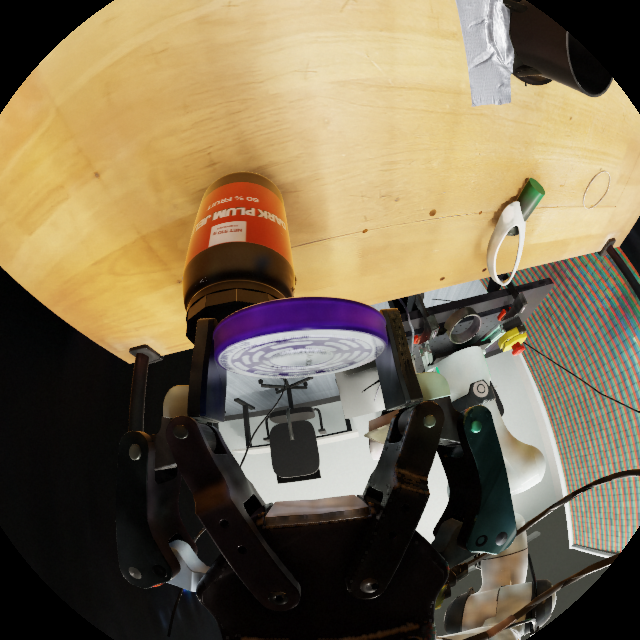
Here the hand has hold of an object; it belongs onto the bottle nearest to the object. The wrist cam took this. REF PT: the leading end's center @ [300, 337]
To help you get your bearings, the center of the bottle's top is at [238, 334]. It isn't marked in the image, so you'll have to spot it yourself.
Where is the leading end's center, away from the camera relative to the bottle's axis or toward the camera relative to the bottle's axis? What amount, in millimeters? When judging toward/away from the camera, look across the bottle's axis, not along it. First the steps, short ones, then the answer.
Leading end at [300, 337], bottle at [238, 334]
Gap along the axis ≈ 24.8 mm
Pushed straight on, it lands at [292, 288]
Its miss has a component of 41.8 px toward the camera
Scale that way ≈ 1.16 px/mm
Offset = 41.8 / 1.16 = 36.0 mm
Final answer: toward, 36.0 mm
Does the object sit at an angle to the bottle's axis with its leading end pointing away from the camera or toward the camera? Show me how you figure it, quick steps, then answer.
Leading end at [300, 337]
10 mm back along its center line: [302, 362]
If it were straight, that would be at [303, 361]
The difference has a component of 1.8 px away from the camera
At about 1.12 px/mm, that's 1.8 / 1.12 = 1.6 mm
Its rear end leans asin(1.6 / 10) = 9° that way, so its leading end points toward the camera
Final answer: toward
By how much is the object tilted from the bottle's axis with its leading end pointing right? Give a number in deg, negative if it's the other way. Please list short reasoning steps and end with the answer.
Leading end at [300, 337]
10 mm back along its center line: [302, 362]
If it were straight, that would be at [303, 361]
The difference has a component of 1.2 px left
At about 2.65 px/mm, that's 1.2 / 2.65 = 0.5 mm
Its rear end leans asin(0.5 / 10) = 3° that way, so its leading end points right
Final answer: 3
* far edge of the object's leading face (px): [294, 360]
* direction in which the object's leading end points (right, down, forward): [-0.10, -0.91, 0.40]
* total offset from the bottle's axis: 45.4 mm
